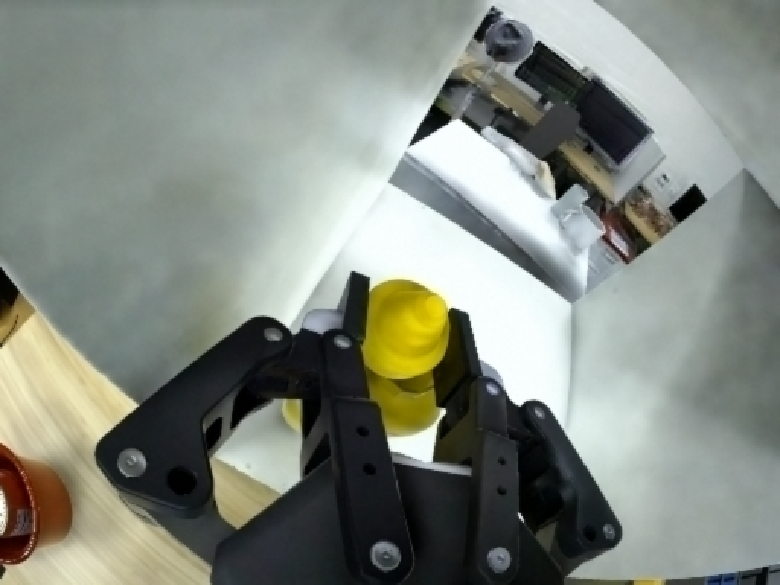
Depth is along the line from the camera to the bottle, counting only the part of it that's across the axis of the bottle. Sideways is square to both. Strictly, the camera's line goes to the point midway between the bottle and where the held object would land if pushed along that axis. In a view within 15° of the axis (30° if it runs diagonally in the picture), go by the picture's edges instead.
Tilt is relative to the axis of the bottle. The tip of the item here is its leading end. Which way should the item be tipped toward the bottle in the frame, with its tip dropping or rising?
dropping

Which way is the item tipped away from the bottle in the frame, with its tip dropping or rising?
rising

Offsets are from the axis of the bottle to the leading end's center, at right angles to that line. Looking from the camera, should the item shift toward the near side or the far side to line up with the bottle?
Far side

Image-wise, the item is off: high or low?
High

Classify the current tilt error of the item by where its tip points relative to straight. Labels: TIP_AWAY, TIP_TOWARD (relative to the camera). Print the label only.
TIP_AWAY

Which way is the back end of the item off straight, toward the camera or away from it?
Toward the camera, by 9°.

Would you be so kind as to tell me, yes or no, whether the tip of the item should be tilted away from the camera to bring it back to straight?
No
